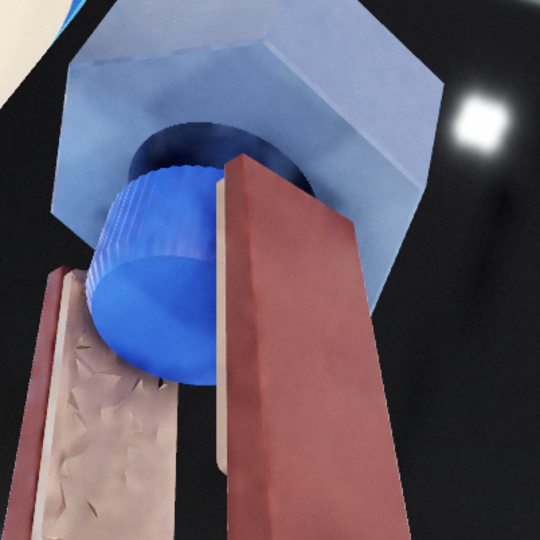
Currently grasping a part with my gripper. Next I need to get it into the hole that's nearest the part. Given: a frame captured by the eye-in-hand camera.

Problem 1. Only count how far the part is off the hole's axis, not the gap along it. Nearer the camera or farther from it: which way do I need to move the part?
Nearer the camera.
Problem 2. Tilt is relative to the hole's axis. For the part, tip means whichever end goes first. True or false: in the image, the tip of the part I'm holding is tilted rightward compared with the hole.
False
